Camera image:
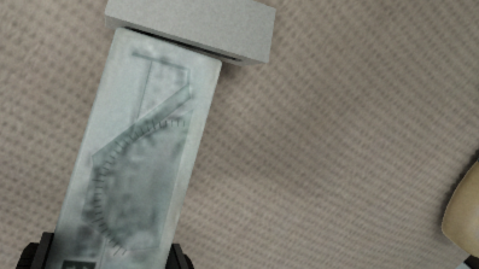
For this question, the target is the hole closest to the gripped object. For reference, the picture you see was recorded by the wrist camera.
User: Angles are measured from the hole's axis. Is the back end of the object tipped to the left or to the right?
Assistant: left
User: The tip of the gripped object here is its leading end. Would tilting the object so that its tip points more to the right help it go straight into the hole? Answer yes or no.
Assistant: no
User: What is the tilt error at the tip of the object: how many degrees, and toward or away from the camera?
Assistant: 6.6° toward the camera
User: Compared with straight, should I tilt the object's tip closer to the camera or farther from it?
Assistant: Farther from the camera.
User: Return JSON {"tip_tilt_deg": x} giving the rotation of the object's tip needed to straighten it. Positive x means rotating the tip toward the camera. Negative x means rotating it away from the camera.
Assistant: {"tip_tilt_deg": -6.6}
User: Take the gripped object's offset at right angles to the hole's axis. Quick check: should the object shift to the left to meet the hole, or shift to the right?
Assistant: It should shift to the right.
